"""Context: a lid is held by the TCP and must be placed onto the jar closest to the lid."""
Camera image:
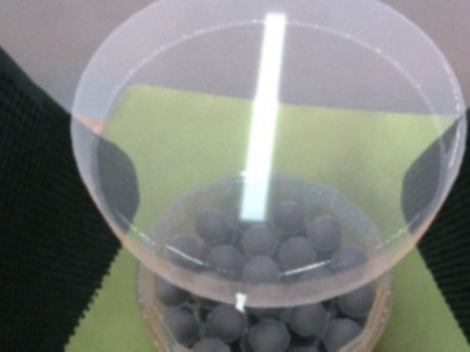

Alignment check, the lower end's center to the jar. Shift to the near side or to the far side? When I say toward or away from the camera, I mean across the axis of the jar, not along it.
Near side

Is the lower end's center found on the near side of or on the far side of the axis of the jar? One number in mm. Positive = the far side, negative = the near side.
7.0

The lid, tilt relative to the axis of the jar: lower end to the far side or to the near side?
Far side

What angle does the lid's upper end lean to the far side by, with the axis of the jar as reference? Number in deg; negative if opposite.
-6
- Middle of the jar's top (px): (264, 262)
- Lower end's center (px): (268, 132)
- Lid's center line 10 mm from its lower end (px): (268, 92)
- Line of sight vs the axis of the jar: 27°
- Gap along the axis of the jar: 34.2 mm
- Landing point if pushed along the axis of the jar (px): (265, 235)
